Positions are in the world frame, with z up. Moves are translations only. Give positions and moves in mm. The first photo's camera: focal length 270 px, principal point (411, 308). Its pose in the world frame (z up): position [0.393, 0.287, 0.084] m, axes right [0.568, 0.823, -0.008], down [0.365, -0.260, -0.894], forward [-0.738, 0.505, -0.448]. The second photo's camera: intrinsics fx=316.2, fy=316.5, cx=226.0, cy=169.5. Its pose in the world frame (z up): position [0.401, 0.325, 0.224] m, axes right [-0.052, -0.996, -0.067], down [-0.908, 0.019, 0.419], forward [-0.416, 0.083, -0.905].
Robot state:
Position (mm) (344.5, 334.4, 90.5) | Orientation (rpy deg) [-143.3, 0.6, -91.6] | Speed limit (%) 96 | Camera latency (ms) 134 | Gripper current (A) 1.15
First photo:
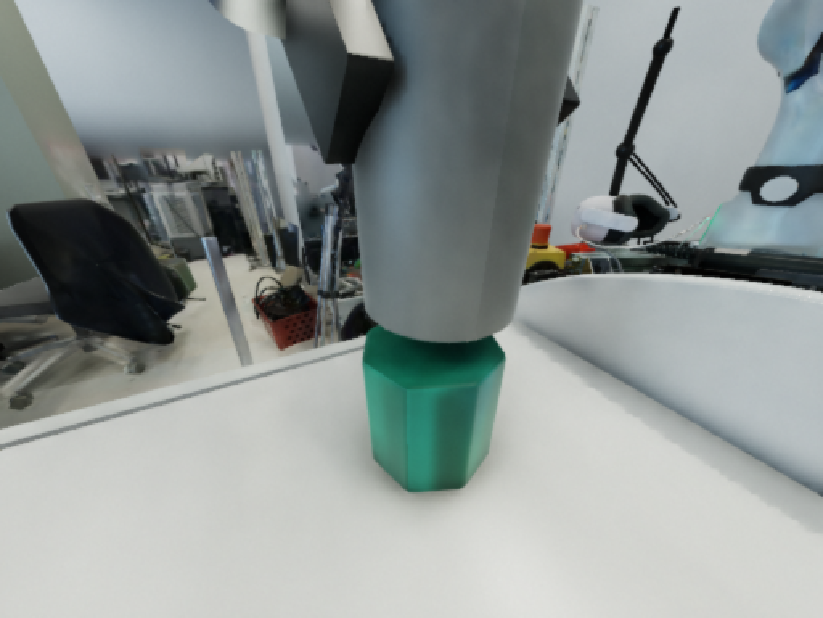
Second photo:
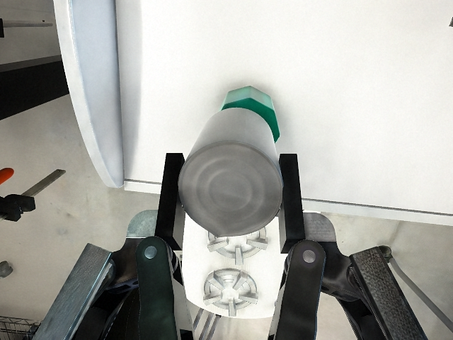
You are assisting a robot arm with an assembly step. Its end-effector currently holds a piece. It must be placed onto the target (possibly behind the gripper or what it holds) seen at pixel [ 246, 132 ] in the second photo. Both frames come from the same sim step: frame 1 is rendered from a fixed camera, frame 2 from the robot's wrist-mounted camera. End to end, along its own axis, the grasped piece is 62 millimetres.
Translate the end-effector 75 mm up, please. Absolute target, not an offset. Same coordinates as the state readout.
(344.5, 334.4, 165.5)
